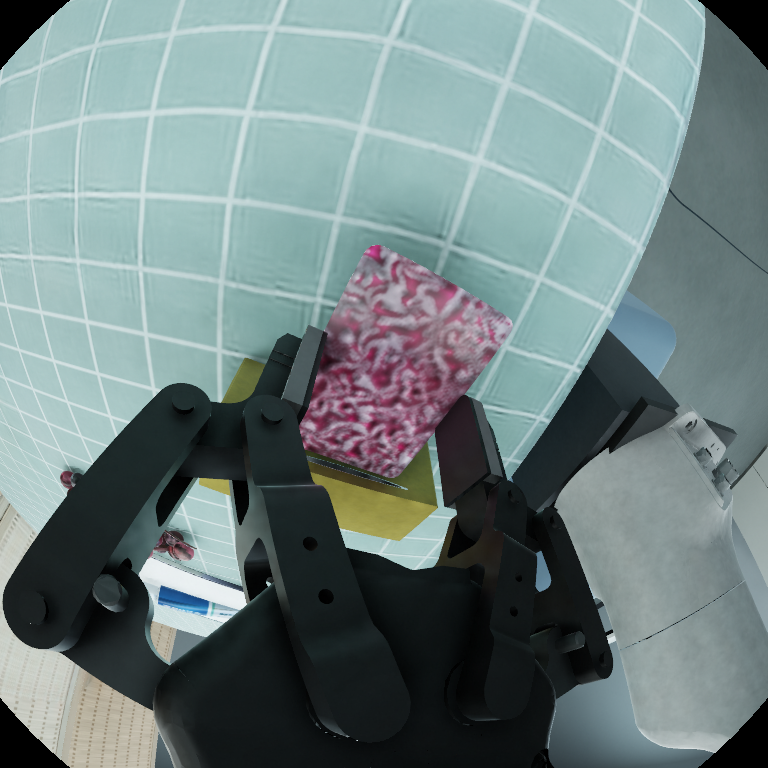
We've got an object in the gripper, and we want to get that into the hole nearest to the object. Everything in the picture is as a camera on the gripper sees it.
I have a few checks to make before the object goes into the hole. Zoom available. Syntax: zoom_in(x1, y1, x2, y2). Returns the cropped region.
zoom_in(210, 240, 570, 600)
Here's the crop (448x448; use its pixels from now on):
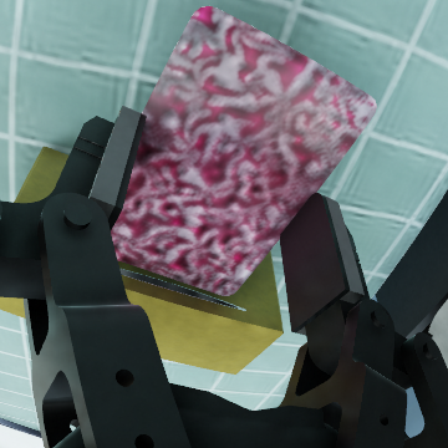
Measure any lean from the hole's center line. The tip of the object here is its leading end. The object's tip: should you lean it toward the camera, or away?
away
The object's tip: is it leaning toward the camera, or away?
toward
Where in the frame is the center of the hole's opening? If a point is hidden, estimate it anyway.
(164, 284)
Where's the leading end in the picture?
(158, 274)
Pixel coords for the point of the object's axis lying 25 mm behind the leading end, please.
(190, 224)
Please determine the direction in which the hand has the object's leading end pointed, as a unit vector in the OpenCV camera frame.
[-0.47, 0.75, 0.47]
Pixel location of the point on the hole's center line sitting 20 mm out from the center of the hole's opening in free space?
(187, 248)
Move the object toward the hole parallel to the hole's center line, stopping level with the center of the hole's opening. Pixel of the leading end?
(156, 278)
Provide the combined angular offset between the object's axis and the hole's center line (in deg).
4
